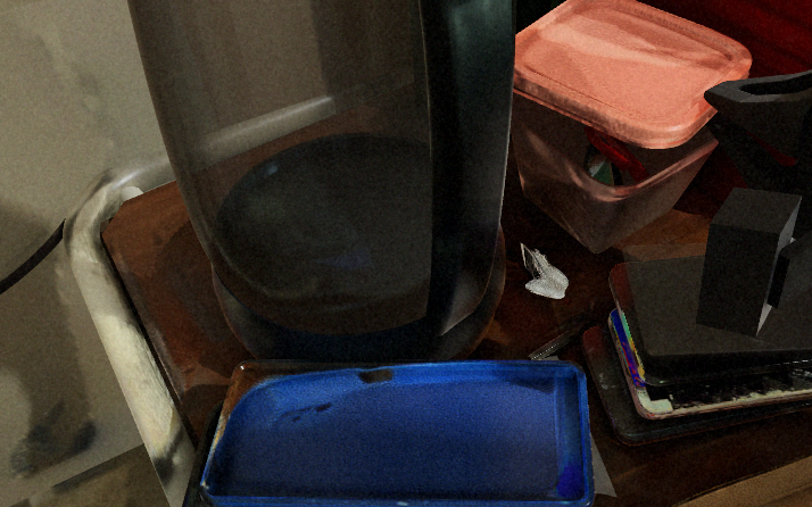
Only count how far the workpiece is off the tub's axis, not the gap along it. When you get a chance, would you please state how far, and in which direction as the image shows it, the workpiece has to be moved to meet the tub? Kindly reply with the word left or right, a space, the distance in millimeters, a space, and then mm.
right 2 mm
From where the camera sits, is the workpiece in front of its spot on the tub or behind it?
in front
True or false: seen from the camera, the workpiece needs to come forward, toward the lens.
False
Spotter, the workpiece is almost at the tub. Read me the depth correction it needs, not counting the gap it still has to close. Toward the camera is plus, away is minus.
-8 mm
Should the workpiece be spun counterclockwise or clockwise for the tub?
Clockwise
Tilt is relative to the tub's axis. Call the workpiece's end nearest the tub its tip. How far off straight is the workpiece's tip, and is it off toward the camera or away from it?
3.0°, toward the camera
